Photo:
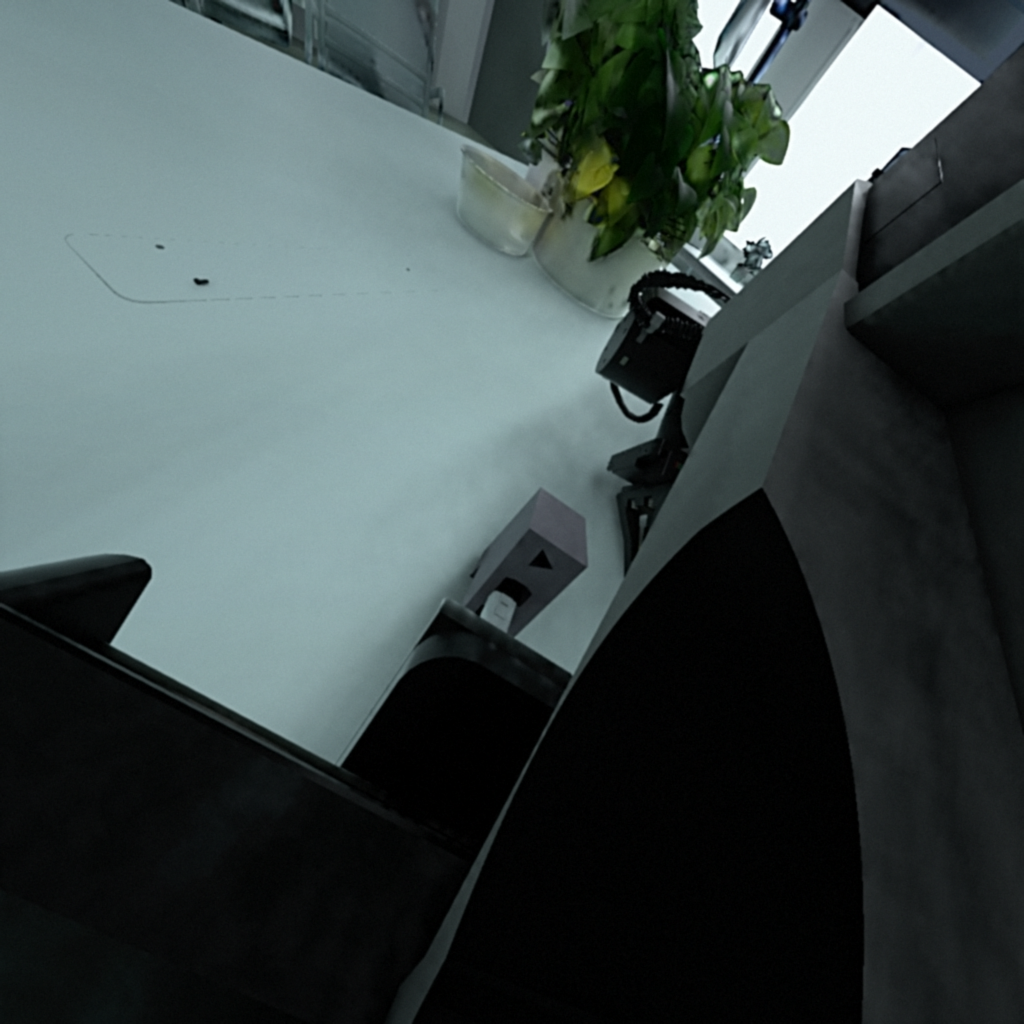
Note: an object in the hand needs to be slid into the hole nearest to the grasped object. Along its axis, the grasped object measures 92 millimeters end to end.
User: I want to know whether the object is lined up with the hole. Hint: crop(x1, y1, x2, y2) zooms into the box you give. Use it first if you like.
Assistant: crop(480, 560, 580, 660)
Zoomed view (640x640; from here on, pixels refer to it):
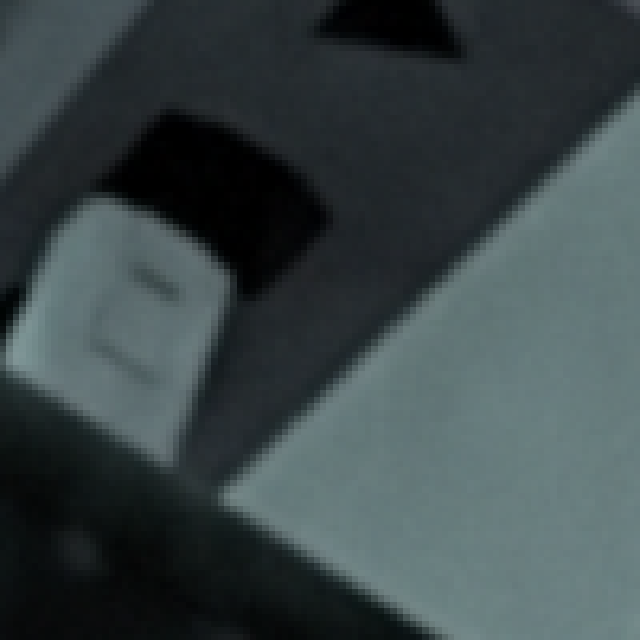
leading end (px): [146, 257]
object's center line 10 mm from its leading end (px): [95, 388]
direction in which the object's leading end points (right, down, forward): [0.29, -0.58, 0.76]
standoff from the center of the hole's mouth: 3.6 mm
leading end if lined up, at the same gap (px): [205, 240]
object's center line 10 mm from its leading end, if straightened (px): [111, 369]
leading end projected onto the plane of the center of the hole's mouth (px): [157, 220]
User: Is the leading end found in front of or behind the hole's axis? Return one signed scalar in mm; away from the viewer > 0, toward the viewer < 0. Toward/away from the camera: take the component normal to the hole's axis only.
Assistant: 2.9
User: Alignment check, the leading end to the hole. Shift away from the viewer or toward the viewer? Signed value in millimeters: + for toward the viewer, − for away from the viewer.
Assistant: 2.9
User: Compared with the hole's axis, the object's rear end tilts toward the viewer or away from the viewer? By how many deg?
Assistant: away, 12°
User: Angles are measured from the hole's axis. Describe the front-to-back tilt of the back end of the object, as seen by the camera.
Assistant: Leaning away from the camera
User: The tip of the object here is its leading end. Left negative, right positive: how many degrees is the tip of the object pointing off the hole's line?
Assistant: 4°
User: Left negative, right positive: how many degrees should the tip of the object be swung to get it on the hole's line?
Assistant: -4°
